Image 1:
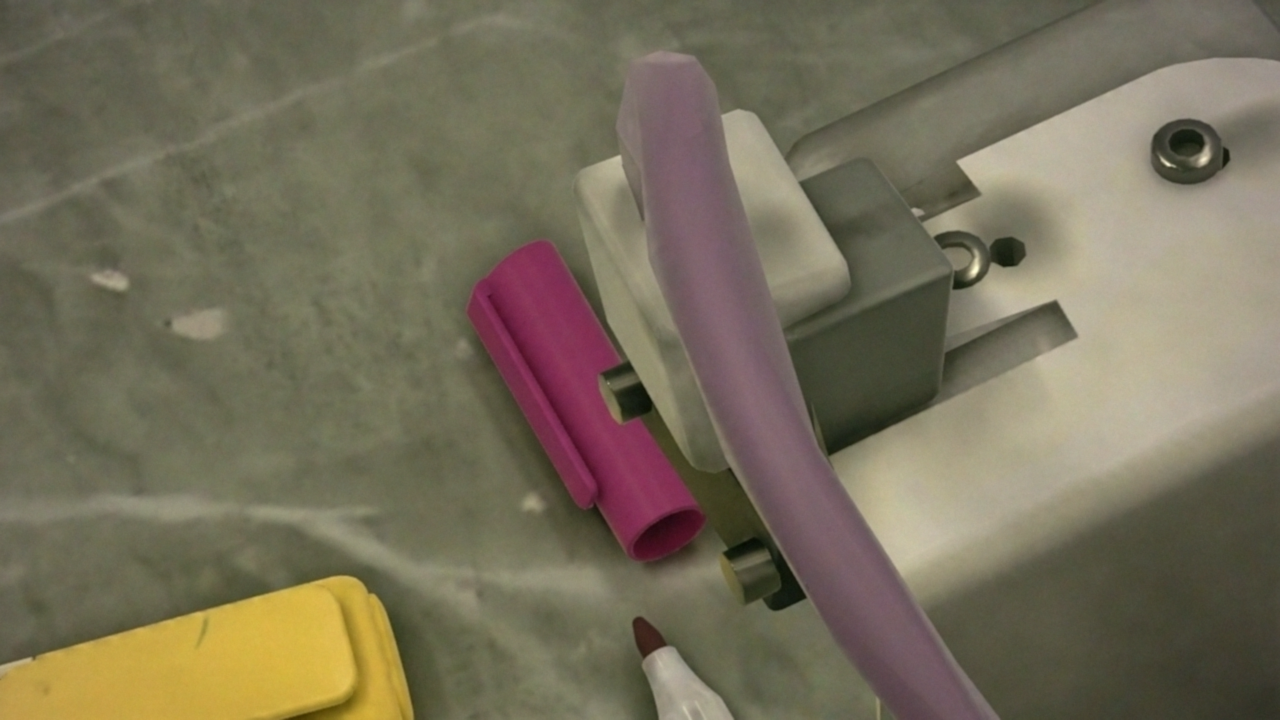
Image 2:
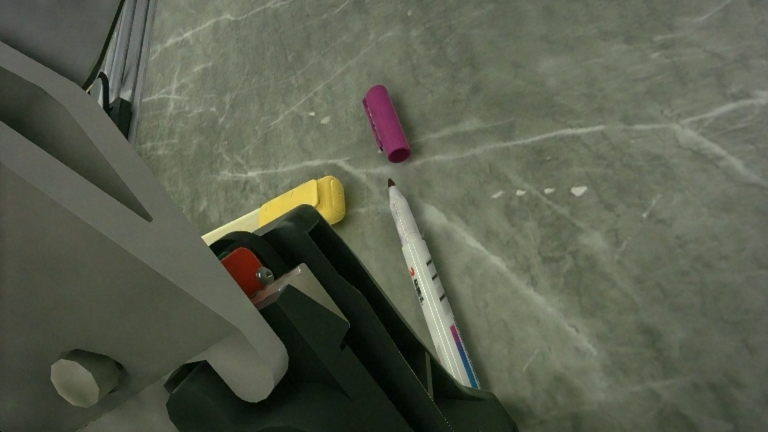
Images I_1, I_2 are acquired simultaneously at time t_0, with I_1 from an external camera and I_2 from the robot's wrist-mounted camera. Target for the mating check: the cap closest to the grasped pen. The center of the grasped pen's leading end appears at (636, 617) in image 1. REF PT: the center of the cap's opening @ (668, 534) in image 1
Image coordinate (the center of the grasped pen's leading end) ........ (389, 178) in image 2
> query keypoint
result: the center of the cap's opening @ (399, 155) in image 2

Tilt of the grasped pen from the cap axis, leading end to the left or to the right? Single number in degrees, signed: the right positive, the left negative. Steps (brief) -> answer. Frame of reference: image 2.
Leading end at (389, 178)
50 mm back along its center line: (425, 277)
If it were straight, that would be at (424, 277)
The difference has a component of 0.6 px to the right
At about 2.55 px/mm, that's 0.6 / 2.55 = 0.2 mm
Its back end leans asin(0.2 / 50) = 0° that way
Final answer: 0
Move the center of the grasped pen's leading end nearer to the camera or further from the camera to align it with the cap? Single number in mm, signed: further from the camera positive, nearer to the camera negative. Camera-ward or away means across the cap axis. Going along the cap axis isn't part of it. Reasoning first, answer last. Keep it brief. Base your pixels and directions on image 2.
Image 2: leading end at (389, 178), cap at (399, 155)
Image 1: leading end at (636, 617), cap at (668, 534)
Let g be the gap along the axis, d the offset away from image 2's camera, and s the offset to the right in image 2
s ≈ -7.9 mm
In image 2 it looks 8.0 mm out along the axis: 0.79 g + 0.61 d + 0.01 s = 8.0
In image 1 it looks -8.1 mm across the axis (right is positive): -0.55 d + 0.83 s = -8.1
Solving: g = 8.1 mm, d = 2.8 mm
Final answer: -2.8
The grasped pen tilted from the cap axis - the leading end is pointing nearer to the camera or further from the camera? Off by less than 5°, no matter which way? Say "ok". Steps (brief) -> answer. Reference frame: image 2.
Leading end at (389, 178)
50 mm back along its center line: (425, 277)
If it were straight, that would be at (424, 277)
The difference has a component of 0.8 px further from the camera
At about 0.98 px/mm, that's 0.8 / 0.98 = 0.8 mm
Its back end leans asin(0.8 / 50) = 1° that way, so its leading end points nearer to the camera
Final answer: ok
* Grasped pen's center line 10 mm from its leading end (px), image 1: (675, 687)
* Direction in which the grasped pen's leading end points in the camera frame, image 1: [-0.46, -0.77, 0.44]
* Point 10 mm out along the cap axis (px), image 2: (405, 172)
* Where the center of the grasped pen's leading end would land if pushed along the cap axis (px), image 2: (384, 165)
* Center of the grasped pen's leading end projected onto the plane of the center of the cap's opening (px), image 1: (604, 562)
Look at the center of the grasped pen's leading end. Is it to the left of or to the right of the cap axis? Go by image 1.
Left
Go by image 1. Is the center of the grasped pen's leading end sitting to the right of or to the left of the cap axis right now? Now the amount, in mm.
8.1 mm left
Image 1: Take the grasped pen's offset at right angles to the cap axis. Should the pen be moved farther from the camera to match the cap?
Yes
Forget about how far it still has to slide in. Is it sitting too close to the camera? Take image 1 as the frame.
Yes
